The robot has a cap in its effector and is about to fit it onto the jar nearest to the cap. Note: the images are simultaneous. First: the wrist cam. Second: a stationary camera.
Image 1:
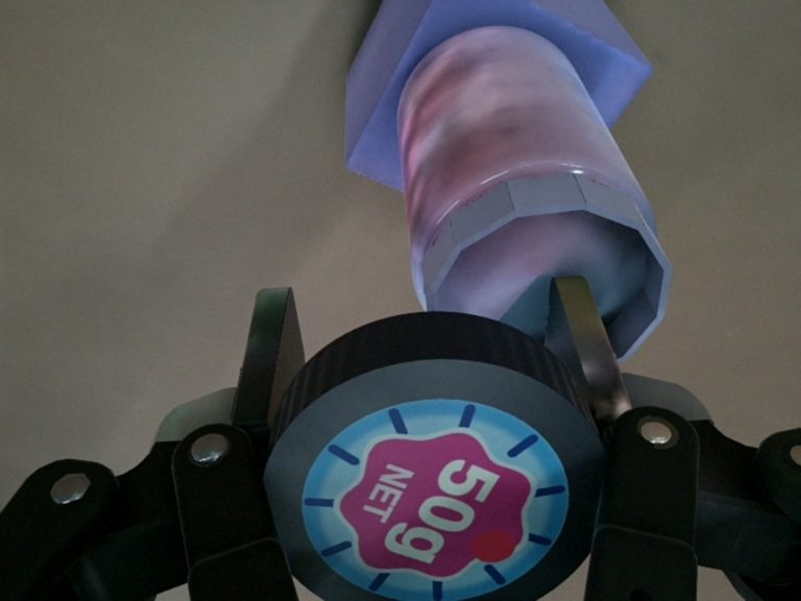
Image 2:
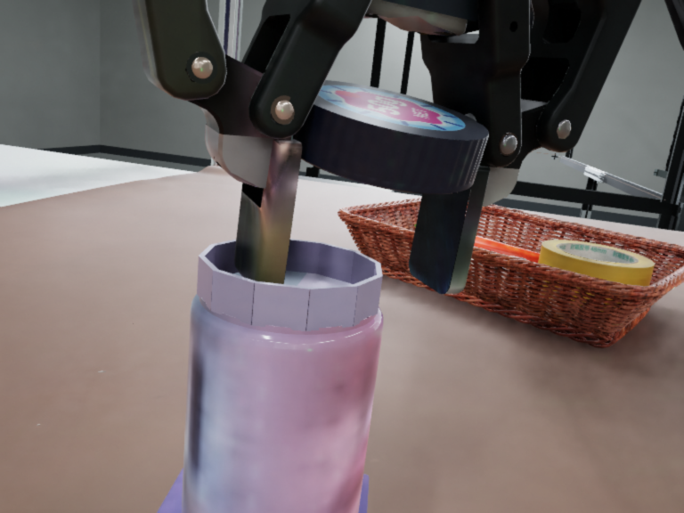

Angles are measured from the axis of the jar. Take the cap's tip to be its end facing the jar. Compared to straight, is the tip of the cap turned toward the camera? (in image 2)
No

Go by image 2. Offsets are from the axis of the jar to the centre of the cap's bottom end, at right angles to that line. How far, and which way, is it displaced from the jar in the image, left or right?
18.7 mm right

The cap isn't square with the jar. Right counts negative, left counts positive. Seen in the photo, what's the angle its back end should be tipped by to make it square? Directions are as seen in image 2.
6°

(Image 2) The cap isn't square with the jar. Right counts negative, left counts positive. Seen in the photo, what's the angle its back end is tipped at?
-6°

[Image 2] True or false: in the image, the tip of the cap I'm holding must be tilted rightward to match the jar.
True

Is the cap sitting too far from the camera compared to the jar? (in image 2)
Yes

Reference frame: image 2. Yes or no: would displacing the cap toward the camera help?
Yes
